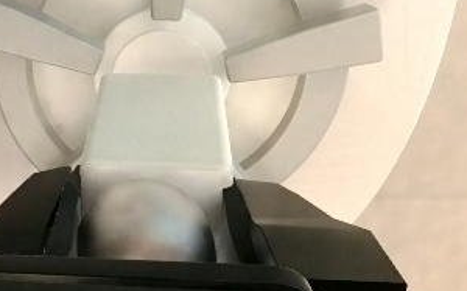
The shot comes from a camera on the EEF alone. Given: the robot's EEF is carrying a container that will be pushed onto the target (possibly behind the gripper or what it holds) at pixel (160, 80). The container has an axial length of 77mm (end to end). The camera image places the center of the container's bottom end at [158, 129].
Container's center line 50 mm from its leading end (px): [153, 214]
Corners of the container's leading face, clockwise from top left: [100, 72], [221, 74], [212, 182], [102, 177]
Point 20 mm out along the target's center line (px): [160, 99]
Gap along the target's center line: 33.5 mm
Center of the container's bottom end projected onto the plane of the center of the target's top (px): [159, 93]
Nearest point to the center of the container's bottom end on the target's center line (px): [159, 114]
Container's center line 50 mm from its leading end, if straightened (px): [155, 220]
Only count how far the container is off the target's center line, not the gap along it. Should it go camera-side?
Yes.
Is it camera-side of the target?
No.
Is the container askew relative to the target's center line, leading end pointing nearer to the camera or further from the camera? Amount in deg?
Further, 2 degrees
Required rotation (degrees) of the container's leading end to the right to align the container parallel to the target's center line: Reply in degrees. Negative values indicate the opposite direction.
0
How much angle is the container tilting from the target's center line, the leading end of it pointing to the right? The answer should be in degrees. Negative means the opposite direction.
0
